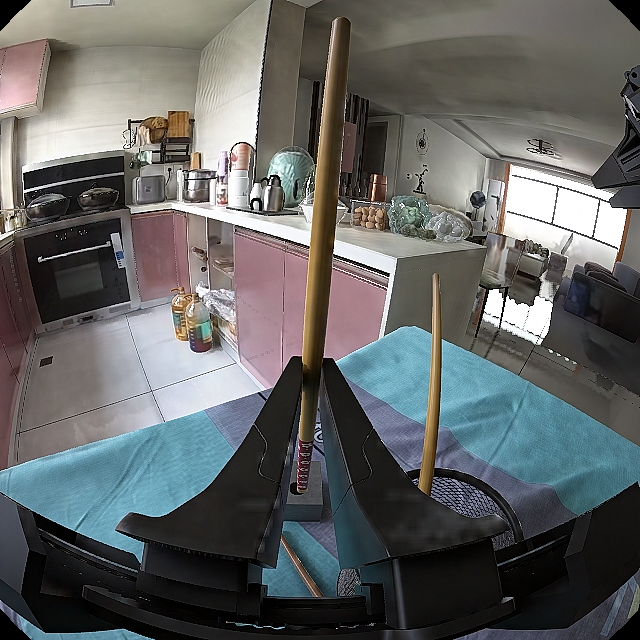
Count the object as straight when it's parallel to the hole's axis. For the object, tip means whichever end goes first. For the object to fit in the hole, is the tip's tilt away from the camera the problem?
Yes
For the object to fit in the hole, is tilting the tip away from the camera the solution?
No
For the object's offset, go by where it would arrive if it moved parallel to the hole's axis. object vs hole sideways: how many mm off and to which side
3.7 mm, right
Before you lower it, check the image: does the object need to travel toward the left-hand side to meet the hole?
Yes
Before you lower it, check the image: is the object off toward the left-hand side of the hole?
No
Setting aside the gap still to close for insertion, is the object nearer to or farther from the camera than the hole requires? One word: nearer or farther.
nearer
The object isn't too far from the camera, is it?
No, it isn't.
